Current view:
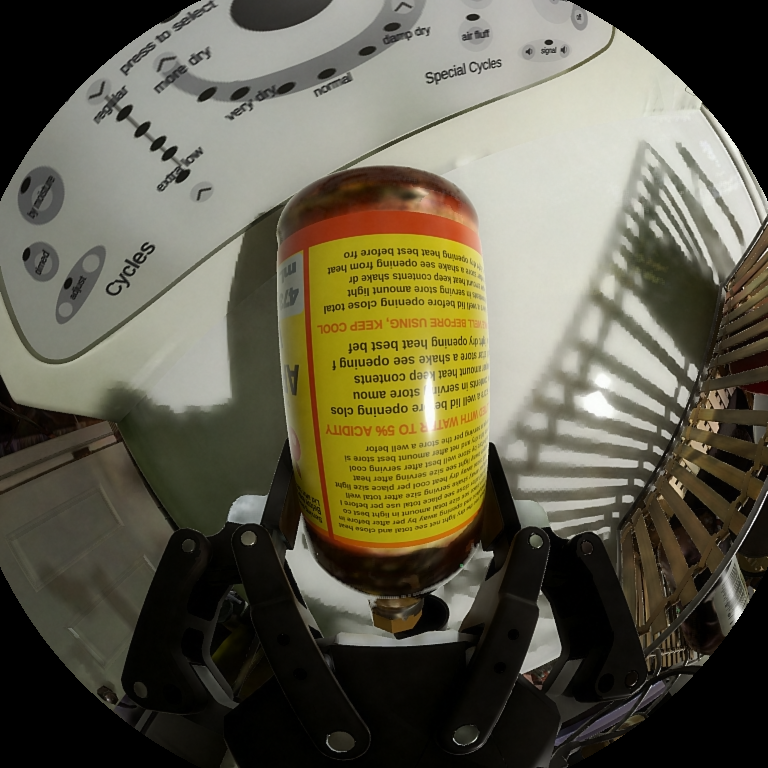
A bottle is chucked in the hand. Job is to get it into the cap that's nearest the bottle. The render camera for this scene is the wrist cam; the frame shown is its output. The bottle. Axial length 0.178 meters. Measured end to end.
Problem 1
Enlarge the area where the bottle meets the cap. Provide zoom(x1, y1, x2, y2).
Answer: zoom(270, 470, 530, 730)
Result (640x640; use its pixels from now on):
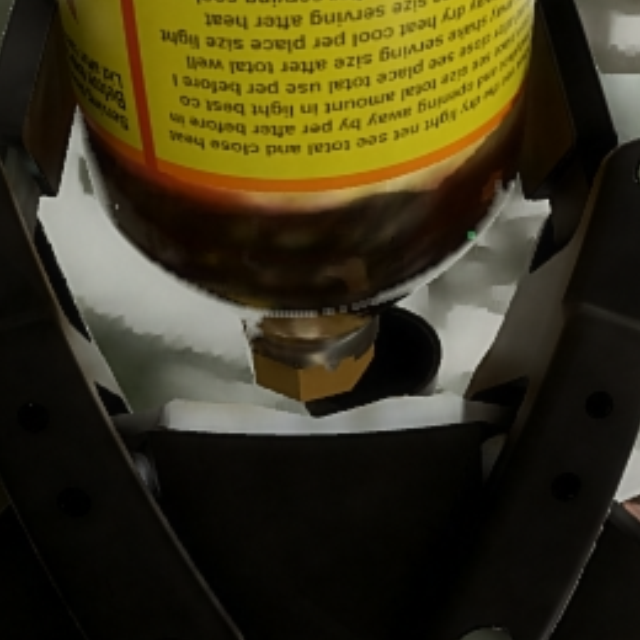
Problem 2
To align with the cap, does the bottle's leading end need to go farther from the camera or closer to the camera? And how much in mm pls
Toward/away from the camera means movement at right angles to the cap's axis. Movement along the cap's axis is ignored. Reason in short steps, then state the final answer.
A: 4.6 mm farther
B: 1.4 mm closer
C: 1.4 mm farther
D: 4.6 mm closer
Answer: Leading end at (308, 355), cap at (369, 353)
Gap along the axis ≈ 6.8 mm
Pushed straight in, it lands at (310, 372)
Its miss has a component of 16.1 px closer to the camera
Scale that way ≈ 3.49 px/mm
Offset = 16.1 / 3.49 = 4.6 mm
=> A
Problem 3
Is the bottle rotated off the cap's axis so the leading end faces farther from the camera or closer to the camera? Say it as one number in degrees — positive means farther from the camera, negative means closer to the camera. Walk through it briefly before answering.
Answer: If it were straight, the bottle would be seen about 37° from end-on
It's seen about 38° from end-on
Its back end leans 38 - 37 = 1° farther from the camera, so its leading end points closer to the camera
=> -1
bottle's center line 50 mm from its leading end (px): (298, 177)
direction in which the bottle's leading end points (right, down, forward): [0.05, 0.99, 0.13]
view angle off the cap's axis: 37 degrees
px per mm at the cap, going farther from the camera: 3.4
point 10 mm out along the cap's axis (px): (369, 326)
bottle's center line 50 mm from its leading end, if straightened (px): (293, 180)
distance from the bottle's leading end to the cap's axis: 13.3 mm
